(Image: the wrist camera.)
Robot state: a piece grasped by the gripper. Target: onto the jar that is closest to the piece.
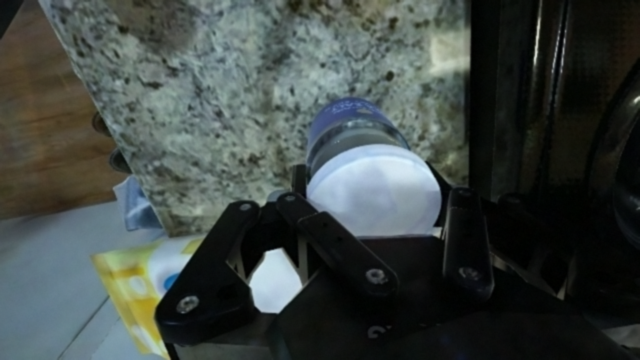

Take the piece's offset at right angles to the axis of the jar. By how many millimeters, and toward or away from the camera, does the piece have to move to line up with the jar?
3 mm toward the camera.
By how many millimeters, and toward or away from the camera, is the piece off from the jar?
3 mm away from the camera.
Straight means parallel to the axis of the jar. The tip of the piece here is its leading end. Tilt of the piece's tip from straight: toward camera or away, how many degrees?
Toward, 9°
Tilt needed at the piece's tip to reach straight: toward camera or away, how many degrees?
Away, 9°
